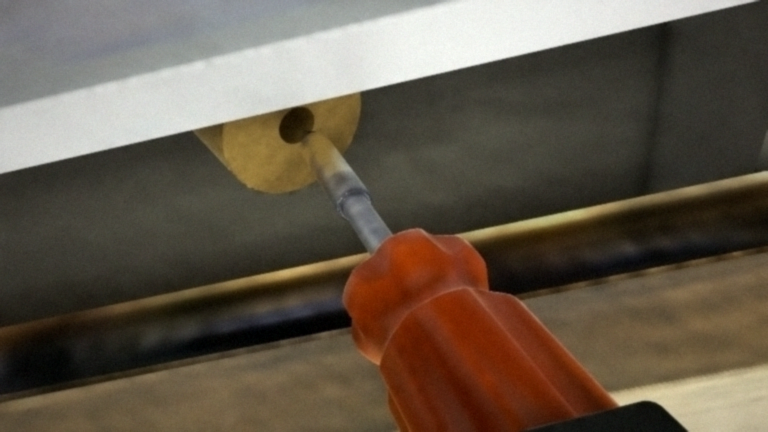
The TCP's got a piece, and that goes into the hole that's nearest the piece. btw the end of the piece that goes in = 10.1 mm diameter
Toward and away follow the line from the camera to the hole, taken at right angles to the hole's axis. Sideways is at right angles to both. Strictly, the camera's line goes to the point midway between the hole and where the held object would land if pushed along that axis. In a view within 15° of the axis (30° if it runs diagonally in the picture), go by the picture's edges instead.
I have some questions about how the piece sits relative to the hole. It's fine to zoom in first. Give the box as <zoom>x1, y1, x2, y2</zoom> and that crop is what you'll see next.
<zoom>240, 80, 360, 200</zoom>
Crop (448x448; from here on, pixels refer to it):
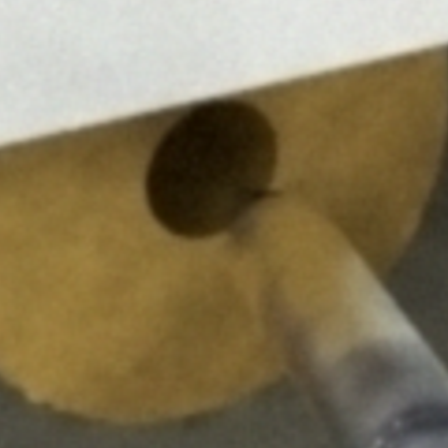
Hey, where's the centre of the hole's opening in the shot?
x=212, y=170
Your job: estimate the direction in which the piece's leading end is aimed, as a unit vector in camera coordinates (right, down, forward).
[-0.31, -0.41, 0.86]
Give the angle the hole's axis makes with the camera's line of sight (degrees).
41.2°
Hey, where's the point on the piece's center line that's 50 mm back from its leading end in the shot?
x=390, y=407
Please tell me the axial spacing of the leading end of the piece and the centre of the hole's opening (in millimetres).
6.1 mm
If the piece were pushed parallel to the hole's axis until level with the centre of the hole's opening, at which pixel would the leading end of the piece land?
x=215, y=173
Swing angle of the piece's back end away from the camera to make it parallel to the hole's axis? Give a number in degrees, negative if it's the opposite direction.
21.9
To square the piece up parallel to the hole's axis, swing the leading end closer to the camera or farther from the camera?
closer
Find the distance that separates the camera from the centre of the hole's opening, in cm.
22.5 cm
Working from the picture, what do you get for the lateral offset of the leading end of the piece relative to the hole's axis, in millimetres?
0.5 mm
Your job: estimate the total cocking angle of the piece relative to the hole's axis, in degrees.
22.5°
